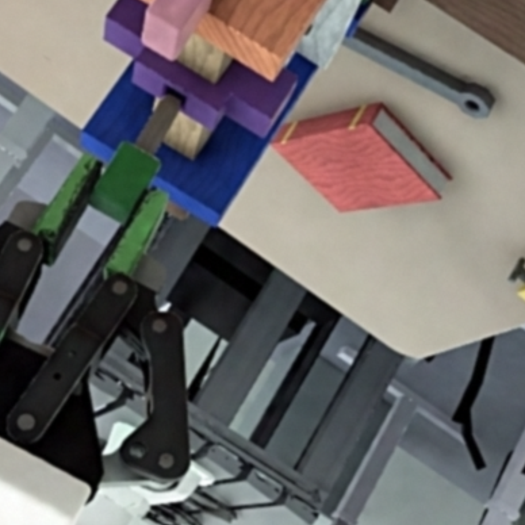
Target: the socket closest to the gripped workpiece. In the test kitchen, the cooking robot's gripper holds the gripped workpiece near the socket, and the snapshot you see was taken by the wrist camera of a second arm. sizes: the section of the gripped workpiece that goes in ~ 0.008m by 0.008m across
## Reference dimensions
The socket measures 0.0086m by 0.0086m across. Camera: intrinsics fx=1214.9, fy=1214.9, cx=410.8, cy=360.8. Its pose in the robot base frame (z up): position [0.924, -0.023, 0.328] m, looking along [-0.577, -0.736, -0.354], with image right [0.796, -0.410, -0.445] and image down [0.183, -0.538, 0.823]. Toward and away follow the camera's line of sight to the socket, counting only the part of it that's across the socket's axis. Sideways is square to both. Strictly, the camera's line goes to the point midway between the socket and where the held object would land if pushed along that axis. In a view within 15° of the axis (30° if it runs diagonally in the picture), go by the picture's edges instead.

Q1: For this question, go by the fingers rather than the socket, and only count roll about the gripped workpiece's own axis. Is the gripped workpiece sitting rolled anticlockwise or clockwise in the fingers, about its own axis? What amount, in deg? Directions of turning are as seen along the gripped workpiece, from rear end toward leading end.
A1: Hard to tell from this view: somewhere between 19° clockwise and 11° anticlockwise. A closer look or another angle would help.

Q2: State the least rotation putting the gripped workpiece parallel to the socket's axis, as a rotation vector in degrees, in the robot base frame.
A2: [-1, -5, 0]

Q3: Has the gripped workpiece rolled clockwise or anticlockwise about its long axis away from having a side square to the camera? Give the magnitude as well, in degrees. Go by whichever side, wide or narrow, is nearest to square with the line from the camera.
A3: Can't tell exactly from this view: somewhere between 24° clockwise and 6° anticlockwise. A closer look or another angle would help.

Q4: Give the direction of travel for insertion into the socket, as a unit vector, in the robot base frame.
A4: [0.00, 0.00, -1.00]

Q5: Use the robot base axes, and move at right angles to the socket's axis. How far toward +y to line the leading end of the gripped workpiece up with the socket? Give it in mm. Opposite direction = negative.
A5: -2

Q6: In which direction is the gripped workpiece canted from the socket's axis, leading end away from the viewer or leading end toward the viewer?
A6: away

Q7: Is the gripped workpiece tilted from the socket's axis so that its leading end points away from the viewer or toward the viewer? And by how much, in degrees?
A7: 4° away

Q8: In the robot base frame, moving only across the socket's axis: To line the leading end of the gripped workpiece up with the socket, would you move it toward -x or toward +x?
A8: -x

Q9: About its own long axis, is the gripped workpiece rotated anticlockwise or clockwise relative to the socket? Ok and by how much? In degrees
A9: Can't tell exactly from this view: probably between 17° clockwise and 12° anticlockwise. I'd look again from closer, or from another side.

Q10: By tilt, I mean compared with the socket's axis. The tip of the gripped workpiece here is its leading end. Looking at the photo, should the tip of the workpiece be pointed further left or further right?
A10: It should be pointed further right.

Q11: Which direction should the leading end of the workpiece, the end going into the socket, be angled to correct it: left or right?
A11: right

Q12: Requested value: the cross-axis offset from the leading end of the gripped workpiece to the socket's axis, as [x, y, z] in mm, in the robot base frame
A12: [-3.7, -2.2, 0.0]

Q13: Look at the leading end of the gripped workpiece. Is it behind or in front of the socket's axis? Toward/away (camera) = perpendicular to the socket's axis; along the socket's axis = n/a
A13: in front

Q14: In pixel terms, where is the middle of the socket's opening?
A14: [174, 96]

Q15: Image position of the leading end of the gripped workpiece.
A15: [173, 99]

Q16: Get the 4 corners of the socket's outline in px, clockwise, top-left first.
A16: [164, 84], [186, 97], [183, 108], [162, 95]

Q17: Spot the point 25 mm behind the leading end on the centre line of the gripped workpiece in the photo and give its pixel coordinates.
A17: [143, 151]

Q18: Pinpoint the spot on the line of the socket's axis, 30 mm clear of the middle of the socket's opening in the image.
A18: [133, 156]

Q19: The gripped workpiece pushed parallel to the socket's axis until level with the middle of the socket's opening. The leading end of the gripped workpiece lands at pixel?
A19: [178, 93]
